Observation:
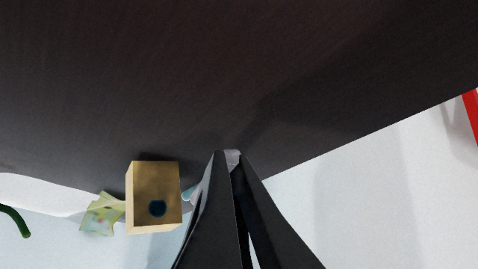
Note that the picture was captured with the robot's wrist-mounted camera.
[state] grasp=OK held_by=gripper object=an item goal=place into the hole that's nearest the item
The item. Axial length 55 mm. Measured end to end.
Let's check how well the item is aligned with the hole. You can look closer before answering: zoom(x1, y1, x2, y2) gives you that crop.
zoom(120, 149, 240, 269)
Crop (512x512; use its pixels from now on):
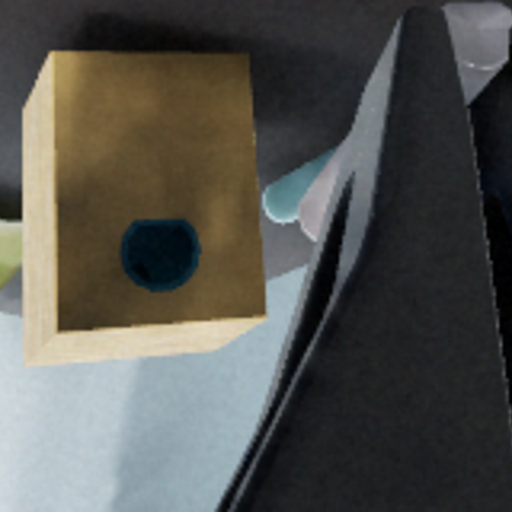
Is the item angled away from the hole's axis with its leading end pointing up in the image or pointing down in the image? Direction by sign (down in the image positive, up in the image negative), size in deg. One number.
2.7
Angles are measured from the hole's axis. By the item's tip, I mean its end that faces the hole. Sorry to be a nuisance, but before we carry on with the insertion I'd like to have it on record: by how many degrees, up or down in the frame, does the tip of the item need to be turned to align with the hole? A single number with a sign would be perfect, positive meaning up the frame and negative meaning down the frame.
+2.7°
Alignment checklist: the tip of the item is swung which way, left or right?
right
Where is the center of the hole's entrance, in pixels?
[160, 251]
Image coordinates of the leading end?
[329, 213]
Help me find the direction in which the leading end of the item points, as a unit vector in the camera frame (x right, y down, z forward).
[-0.34, 0.46, 0.82]
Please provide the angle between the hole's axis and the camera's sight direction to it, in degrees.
16.7
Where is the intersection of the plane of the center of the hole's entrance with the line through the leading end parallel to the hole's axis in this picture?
[274, 253]
